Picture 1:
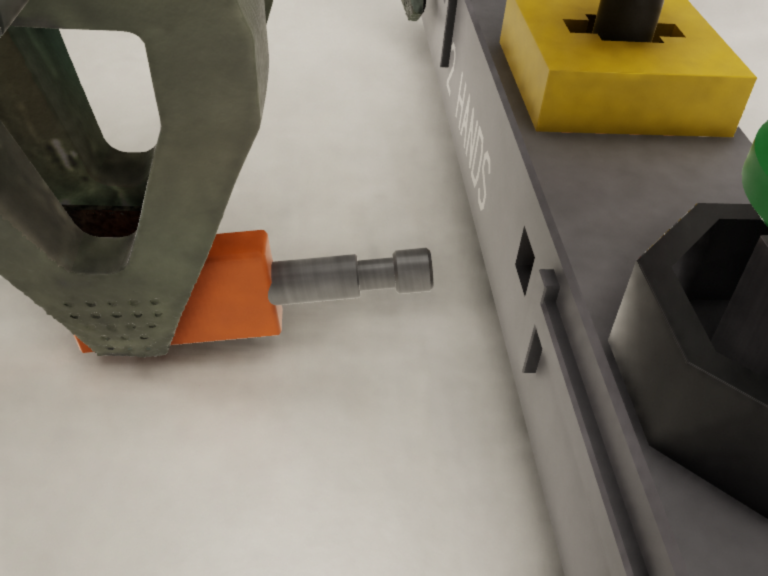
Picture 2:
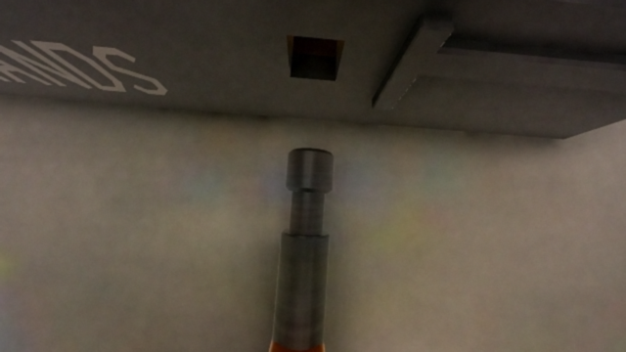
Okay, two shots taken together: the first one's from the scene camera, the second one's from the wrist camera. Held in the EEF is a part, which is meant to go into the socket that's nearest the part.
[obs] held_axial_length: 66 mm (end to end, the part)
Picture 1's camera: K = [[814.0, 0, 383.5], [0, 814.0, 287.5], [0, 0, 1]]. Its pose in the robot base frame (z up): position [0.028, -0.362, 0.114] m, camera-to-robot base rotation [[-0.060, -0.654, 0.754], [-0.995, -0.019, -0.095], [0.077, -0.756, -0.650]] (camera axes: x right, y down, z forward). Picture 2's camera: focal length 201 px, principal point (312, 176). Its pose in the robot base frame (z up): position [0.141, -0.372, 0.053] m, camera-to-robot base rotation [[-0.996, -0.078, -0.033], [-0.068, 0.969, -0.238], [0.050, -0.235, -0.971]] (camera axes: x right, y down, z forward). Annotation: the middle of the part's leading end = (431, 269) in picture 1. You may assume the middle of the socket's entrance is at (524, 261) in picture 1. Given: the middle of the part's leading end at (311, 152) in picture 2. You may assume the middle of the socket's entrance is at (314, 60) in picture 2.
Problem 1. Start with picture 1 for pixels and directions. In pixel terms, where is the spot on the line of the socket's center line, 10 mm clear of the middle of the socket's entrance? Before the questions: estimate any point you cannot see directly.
(470, 260)

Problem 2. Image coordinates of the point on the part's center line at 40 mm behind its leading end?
(211, 289)

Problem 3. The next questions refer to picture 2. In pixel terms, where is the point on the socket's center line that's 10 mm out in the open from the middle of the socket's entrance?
(310, 110)

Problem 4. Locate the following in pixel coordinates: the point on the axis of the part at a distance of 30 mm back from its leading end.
(297, 341)

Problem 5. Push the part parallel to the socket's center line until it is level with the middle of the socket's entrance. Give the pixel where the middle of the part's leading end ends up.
(316, 67)

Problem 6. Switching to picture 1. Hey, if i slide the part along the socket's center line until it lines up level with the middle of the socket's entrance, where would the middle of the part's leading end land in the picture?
(524, 269)

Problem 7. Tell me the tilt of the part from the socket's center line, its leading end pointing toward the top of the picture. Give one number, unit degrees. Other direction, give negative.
6

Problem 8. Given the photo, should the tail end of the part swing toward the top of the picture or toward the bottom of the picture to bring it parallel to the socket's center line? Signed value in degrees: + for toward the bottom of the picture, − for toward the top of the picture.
-6

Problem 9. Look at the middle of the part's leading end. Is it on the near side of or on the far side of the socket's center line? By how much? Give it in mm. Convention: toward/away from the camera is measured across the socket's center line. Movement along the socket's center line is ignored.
Far side, 0.5 mm

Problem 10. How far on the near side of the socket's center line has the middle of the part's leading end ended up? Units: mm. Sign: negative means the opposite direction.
-0.5

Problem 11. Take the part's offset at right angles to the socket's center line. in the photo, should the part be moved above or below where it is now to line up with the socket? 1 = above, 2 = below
1

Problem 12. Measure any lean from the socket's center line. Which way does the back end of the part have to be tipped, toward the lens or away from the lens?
Toward the lens

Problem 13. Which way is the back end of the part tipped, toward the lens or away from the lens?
Away from the lens
